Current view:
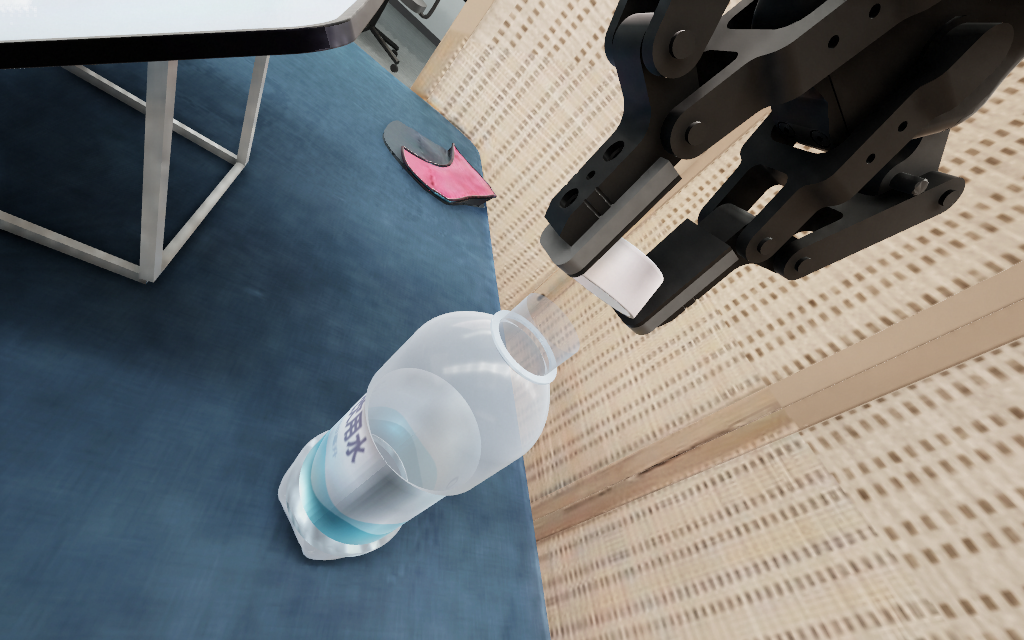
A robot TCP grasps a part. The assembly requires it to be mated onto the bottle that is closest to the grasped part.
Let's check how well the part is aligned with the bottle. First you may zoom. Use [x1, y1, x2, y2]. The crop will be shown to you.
[490, 160, 750, 420]
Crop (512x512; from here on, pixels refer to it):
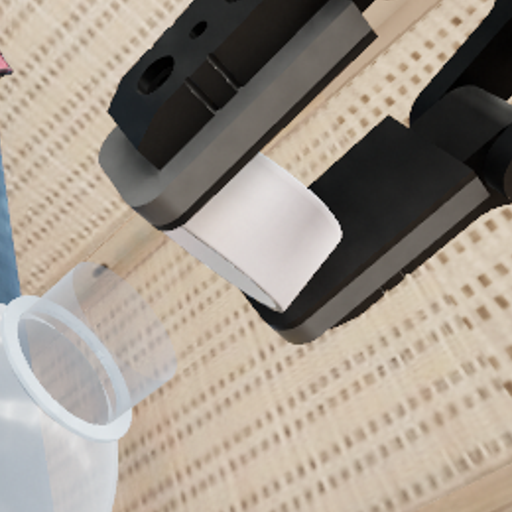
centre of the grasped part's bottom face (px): x=205, y=255
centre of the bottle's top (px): x=71, y=364
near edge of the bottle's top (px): x=35, y=393
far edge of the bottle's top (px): x=100, y=340
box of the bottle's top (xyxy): [4, 295, 132, 440]
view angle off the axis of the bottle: 62 degrees
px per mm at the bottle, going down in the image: 5.6
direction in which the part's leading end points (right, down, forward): [-0.60, 0.79, 0.09]
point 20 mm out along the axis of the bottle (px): x=152, y=297
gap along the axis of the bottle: 31.6 mm
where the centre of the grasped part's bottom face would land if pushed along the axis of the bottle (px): x=70, y=366
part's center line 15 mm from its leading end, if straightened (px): x=280, y=194
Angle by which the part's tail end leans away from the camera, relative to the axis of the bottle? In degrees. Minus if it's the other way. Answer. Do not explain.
22
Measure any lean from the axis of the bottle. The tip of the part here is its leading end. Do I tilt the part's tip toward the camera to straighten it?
No.
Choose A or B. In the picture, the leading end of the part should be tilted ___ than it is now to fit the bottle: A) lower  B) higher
B
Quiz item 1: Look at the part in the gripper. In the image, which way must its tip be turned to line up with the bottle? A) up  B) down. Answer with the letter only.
A
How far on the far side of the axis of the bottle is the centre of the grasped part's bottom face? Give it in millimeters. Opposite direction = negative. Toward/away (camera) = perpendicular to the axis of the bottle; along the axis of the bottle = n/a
-0.6
